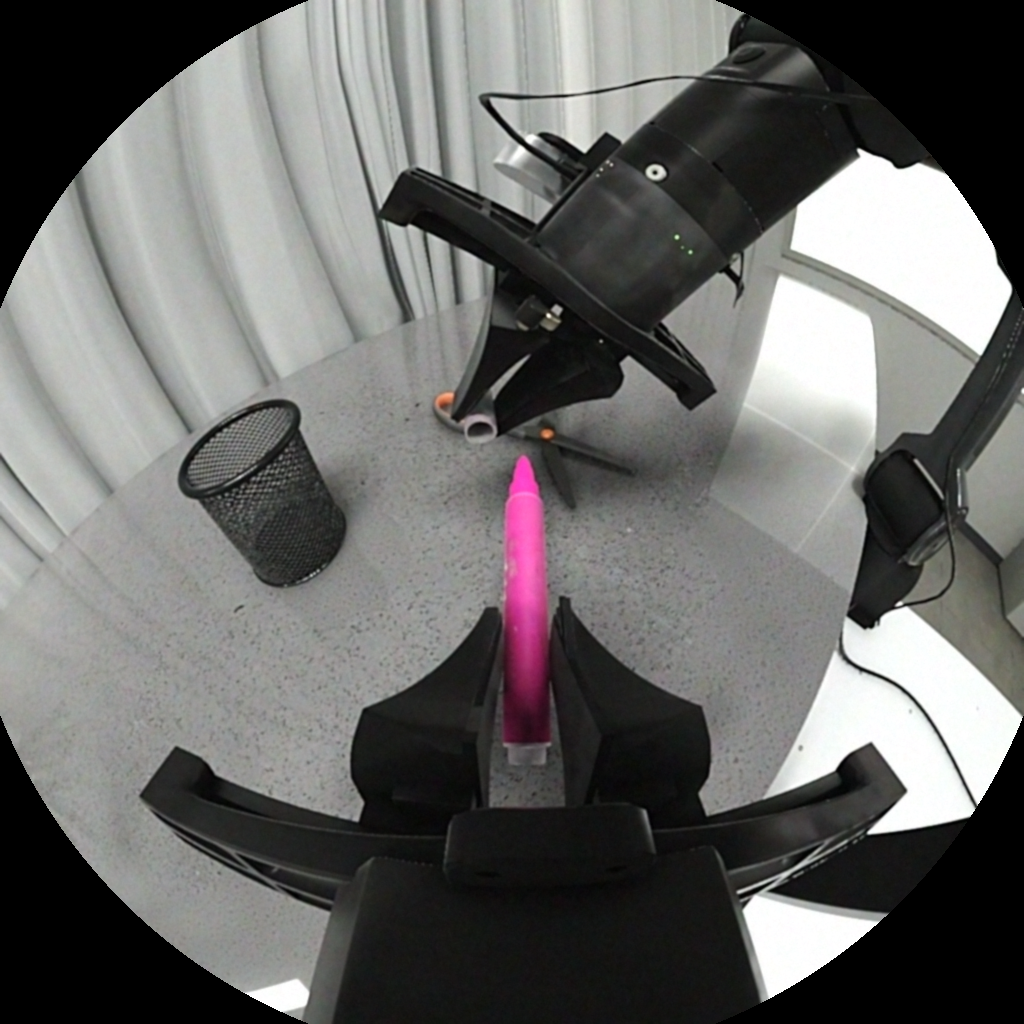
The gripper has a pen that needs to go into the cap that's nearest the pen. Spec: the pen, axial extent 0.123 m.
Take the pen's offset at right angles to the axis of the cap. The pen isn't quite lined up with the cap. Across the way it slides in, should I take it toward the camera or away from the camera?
toward
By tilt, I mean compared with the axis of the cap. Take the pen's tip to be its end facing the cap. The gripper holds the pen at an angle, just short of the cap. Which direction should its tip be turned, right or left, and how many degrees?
Left, 7 degrees
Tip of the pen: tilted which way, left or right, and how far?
7° to the right
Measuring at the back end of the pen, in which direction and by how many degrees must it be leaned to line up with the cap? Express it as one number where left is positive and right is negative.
-7°
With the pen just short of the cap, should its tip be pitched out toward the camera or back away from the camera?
Back away from the camera
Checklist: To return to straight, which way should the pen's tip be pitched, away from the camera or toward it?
The tip should be pitched 5° away from the camera.
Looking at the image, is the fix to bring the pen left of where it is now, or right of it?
The fix is to bring it left.
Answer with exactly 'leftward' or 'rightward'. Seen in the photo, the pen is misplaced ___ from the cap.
rightward
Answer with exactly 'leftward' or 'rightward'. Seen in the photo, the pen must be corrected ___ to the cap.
leftward
